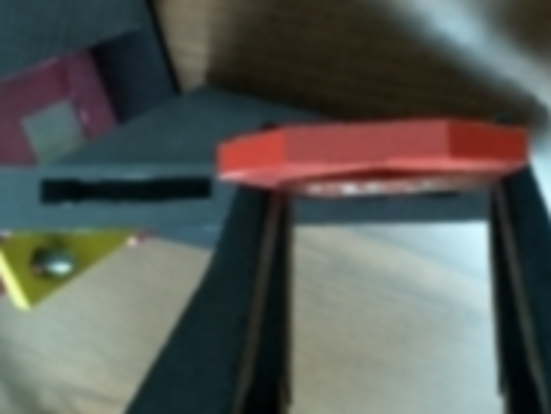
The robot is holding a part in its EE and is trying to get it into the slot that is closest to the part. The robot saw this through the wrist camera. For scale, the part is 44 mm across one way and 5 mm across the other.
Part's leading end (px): (396, 183)
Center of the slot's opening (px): (376, 185)
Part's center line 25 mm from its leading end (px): (392, 178)
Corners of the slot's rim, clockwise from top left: (293, 174), (458, 172), (458, 196), (294, 199)
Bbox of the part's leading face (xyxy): [314, 170, 478, 196]
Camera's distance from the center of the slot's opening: 17.9 cm
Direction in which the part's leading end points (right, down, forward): [-0.01, 0.12, 0.99]
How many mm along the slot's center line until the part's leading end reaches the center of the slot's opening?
Can't tell exactly when looking along the axis: about 0 to 19 mm. A side view would settle it.
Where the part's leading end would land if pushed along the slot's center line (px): (396, 183)
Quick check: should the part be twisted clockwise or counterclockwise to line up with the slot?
clockwise
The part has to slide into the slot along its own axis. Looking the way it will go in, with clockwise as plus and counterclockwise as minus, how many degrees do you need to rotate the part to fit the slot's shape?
+2°
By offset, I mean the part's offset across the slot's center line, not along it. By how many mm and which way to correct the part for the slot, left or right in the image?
5.4 mm left
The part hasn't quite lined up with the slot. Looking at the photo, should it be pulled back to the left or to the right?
It should be pulled back to the left.
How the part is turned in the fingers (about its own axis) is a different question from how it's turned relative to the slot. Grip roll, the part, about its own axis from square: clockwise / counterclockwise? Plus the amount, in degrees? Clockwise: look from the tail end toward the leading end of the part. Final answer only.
Counterclockwise, 1°
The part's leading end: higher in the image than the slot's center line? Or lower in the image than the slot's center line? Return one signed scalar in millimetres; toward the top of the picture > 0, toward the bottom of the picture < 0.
0.6
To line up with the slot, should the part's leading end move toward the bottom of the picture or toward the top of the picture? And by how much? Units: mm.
Down, 0.6 mm
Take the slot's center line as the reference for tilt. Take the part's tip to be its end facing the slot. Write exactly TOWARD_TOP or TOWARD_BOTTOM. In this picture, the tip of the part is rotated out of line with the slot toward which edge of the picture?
TOWARD_BOTTOM
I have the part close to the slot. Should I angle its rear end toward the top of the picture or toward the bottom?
Bottom
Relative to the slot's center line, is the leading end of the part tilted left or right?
Right
